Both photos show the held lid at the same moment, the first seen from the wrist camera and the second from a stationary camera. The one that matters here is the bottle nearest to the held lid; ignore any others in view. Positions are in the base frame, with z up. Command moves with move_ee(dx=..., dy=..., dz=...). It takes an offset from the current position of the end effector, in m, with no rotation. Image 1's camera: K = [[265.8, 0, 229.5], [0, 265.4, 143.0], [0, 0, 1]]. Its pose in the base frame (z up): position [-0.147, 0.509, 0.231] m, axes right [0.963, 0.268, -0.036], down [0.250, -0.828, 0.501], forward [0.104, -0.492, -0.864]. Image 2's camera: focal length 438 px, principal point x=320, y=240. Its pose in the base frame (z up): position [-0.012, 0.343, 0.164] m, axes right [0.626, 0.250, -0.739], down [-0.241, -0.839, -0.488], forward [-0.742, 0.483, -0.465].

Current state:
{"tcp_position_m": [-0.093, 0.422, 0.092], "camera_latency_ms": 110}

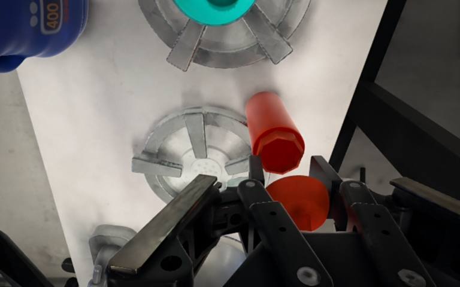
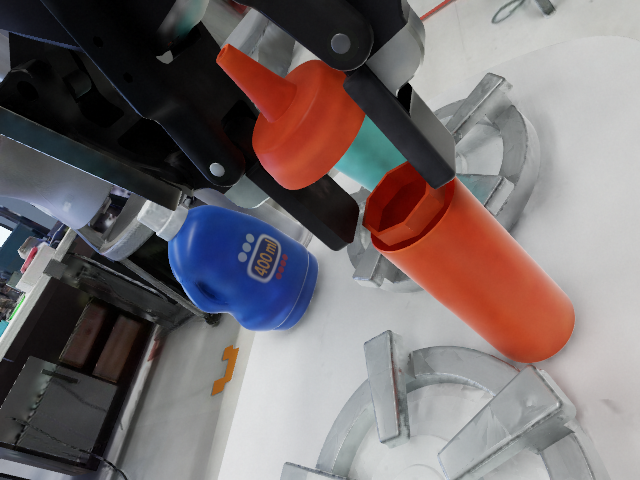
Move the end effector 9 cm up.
move_ee(dx=0.000, dy=0.000, dz=0.090)
